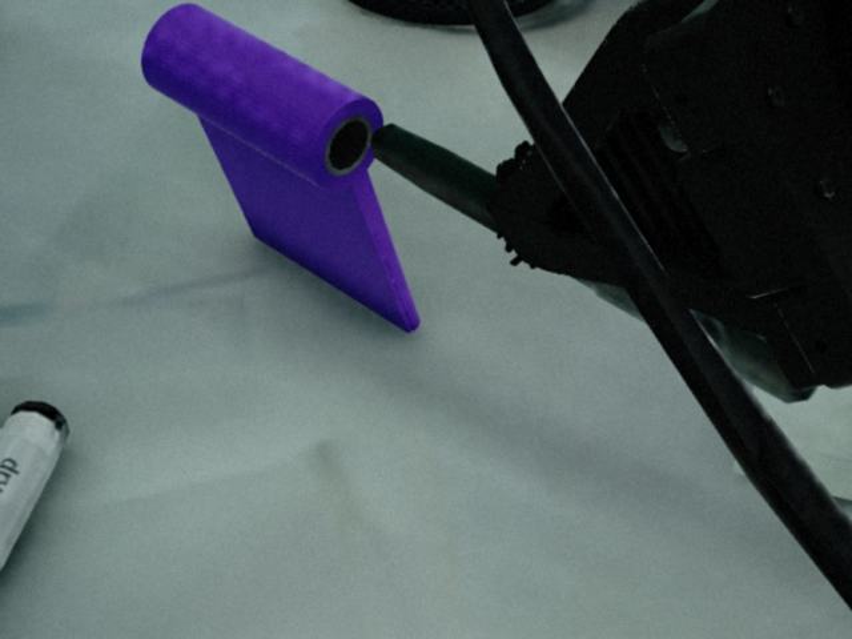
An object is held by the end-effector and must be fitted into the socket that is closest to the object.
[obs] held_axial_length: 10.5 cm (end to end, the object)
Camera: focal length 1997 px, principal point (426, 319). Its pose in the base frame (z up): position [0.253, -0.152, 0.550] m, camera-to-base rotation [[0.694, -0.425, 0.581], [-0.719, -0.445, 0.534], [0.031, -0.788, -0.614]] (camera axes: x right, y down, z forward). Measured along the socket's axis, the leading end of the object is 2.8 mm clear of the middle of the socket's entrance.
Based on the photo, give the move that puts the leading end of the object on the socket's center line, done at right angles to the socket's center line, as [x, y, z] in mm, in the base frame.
[-5.3, 0.0, -1.2]

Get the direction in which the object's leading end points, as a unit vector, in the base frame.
[-0.18, 0.97, 0.16]

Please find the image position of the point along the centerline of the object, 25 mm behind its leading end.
(474, 191)

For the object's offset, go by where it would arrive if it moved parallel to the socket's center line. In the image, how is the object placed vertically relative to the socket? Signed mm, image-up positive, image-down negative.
+4.5 mm

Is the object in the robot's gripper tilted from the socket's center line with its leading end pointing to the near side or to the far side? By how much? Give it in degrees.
14 degrees to the near side

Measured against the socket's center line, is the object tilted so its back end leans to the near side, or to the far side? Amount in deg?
14 degrees to the far side

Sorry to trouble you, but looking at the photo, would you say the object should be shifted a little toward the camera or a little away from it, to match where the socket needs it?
toward

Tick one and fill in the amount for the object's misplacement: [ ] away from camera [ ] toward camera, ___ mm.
Away from camera, 3.1 mm

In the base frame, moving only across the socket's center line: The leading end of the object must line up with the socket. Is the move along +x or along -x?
-x

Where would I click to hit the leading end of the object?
(376, 136)

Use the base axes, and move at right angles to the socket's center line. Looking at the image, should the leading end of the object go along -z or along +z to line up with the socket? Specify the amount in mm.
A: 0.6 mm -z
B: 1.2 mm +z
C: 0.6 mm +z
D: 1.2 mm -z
D

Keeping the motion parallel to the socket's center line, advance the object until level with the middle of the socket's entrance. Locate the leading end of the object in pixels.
(366, 131)

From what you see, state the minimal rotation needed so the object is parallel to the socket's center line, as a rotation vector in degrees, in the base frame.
[-9, 0, -10]

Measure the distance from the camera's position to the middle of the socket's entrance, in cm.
41.9 cm

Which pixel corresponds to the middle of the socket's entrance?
(348, 145)
